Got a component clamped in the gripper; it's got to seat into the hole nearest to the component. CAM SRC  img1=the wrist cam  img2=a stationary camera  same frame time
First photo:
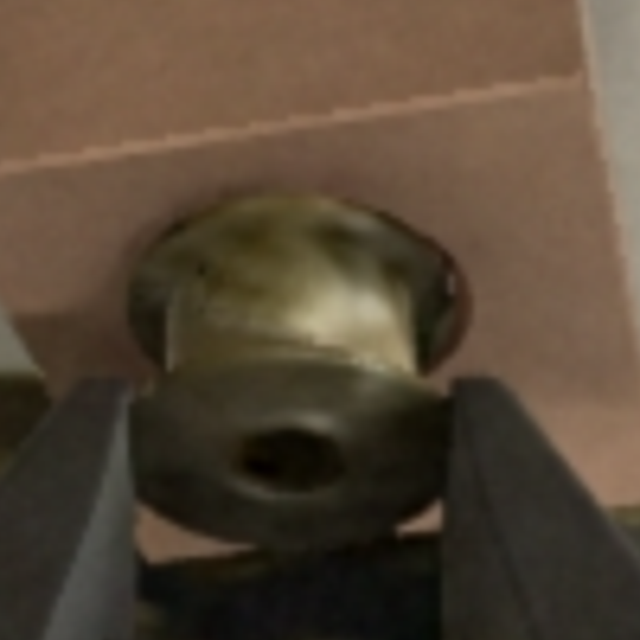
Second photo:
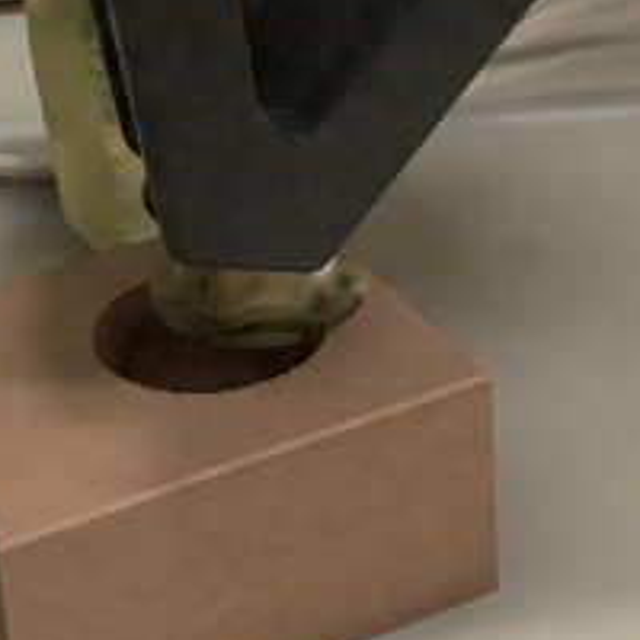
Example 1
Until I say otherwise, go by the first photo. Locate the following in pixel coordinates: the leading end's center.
[290, 300]
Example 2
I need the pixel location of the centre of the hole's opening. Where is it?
[300, 312]
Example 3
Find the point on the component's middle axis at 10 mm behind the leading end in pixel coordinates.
[289, 437]
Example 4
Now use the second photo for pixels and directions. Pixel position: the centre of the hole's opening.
[210, 326]
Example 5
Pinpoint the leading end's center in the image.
[258, 289]
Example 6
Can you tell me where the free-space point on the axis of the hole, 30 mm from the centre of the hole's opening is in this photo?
[183, 37]
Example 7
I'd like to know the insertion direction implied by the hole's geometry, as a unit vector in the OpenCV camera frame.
[0.06, 0.90, 0.44]
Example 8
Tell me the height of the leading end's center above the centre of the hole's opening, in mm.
2.7 mm
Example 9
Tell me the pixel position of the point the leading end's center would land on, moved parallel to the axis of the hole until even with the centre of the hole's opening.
[260, 314]
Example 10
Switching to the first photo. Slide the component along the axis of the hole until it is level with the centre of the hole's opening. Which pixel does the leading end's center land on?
[290, 265]
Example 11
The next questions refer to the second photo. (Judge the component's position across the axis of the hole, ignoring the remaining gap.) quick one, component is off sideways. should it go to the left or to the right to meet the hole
to the left
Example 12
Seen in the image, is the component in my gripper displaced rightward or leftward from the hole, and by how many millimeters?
Rightward, 4.8 mm
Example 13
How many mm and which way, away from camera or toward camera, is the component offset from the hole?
1.4 mm away from the camera.
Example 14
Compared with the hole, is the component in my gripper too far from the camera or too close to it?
It's too far from the camera.
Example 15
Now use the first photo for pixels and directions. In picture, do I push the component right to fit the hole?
Yes
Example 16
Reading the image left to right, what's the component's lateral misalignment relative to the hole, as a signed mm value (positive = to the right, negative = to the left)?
-0.6 mm
